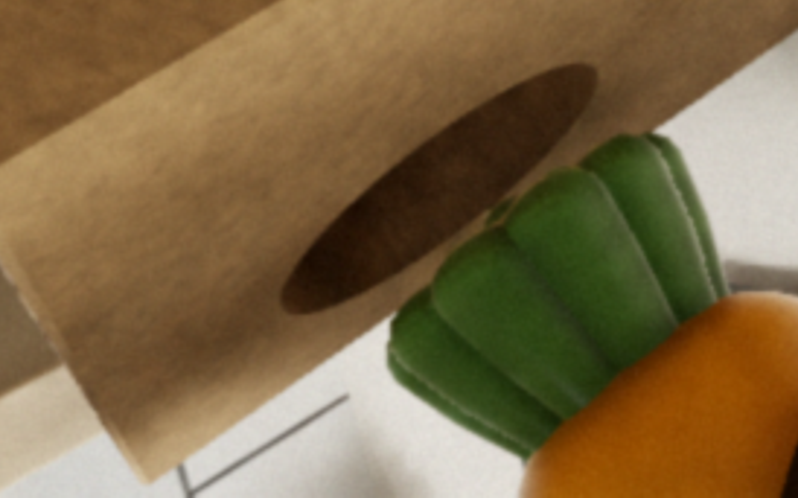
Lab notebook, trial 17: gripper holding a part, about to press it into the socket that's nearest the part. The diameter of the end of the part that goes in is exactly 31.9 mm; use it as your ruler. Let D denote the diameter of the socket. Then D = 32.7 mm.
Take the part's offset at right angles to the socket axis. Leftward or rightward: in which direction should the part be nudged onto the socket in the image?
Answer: Leftward
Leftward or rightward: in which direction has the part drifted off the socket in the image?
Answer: Rightward
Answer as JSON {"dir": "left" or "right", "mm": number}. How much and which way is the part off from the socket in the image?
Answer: {"dir": "right", "mm": 2.4}
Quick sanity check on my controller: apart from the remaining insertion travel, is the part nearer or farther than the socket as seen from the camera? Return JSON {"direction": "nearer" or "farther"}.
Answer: {"direction": "farther"}
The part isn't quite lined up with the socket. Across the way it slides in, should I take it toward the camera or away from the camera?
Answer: toward
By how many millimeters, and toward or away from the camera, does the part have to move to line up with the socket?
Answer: 6.1 mm toward the camera.
